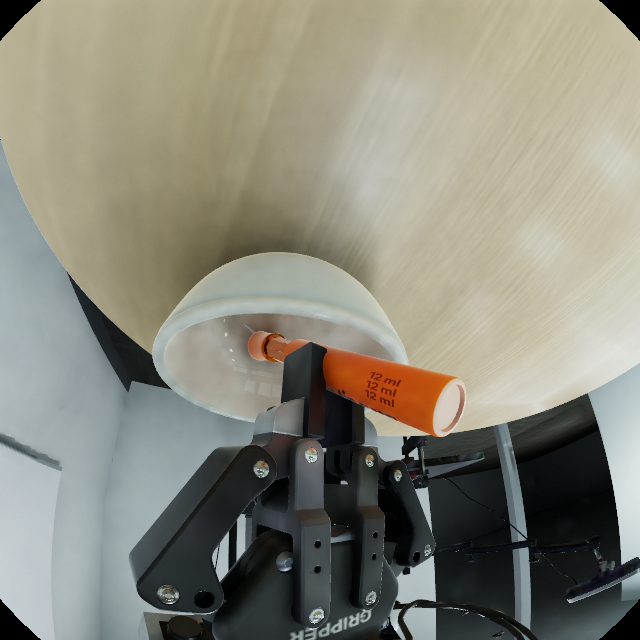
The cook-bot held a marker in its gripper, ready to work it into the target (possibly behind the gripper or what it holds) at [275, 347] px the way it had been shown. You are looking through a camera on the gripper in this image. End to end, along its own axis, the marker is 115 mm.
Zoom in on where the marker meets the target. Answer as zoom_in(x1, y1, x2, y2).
zoom_in(240, 290, 340, 390)
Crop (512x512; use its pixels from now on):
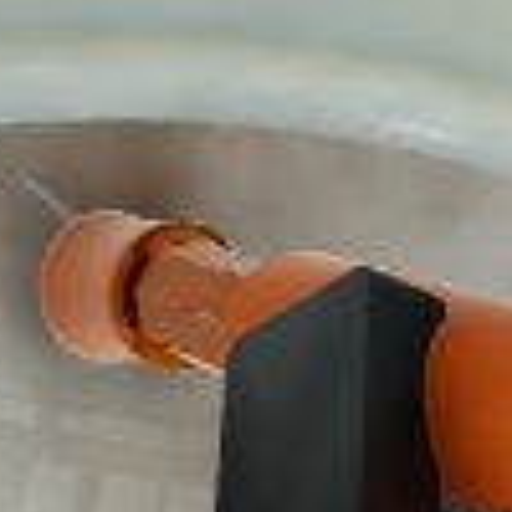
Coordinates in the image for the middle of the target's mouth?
x=182, y=295
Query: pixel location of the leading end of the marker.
x=188, y=298
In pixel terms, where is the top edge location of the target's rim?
x=190, y=231
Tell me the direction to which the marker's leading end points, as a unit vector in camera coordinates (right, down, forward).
[-0.54, -0.07, 0.84]
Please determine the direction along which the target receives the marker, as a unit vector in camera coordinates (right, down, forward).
[-0.51, 0.04, 0.86]
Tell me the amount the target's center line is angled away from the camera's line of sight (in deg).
22°
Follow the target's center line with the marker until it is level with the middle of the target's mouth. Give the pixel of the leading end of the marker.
x=182, y=297
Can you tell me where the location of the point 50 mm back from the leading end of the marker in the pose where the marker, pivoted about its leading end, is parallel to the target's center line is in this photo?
x=412, y=326
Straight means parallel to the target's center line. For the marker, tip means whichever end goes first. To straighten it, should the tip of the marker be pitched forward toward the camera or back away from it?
The tip should be pitched back away from the camera.
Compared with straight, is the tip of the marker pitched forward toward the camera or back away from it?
The tip is pitched forward toward the camera.
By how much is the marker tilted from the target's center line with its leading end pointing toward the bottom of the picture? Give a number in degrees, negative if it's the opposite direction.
-6
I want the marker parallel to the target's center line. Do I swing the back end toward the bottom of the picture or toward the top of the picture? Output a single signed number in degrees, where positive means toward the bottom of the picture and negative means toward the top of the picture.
-6
